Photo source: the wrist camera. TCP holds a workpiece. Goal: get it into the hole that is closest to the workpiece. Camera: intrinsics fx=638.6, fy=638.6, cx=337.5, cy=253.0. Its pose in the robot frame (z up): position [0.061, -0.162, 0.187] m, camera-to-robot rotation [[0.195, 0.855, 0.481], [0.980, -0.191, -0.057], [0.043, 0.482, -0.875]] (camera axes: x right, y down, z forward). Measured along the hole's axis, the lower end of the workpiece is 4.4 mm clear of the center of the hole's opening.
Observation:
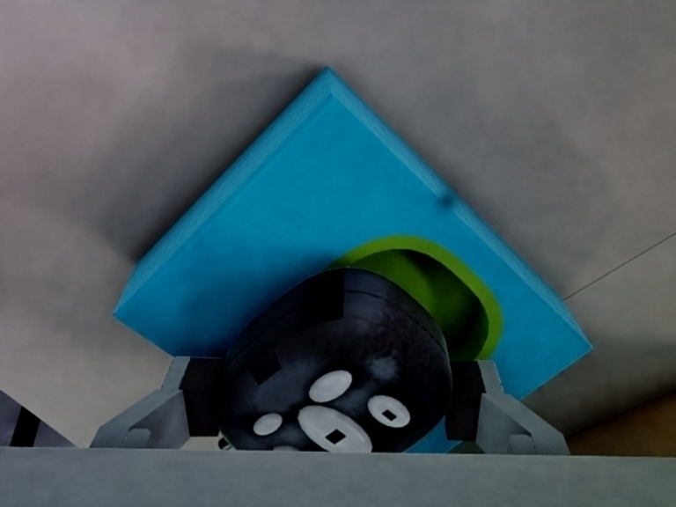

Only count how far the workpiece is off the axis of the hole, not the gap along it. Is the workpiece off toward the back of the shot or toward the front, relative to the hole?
Toward the front
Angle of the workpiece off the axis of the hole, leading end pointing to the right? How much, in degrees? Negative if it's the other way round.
4
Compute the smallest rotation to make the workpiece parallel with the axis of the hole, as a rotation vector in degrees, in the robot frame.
[-4, -2, 0]
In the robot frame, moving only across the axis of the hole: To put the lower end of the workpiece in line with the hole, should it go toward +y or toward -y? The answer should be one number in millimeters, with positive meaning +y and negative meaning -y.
13.6
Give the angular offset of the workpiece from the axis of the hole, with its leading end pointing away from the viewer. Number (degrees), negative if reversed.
-2
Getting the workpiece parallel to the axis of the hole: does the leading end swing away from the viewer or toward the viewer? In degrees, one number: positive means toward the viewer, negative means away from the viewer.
-2
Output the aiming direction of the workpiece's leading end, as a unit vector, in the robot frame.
[-0.03, 0.08, -1.00]
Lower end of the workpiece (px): (333, 354)
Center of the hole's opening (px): (377, 346)
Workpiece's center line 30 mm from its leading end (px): (330, 427)
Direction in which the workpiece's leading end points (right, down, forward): [0.02, -0.52, 0.85]
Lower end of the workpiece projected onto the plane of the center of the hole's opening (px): (333, 345)
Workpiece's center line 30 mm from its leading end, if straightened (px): (337, 424)
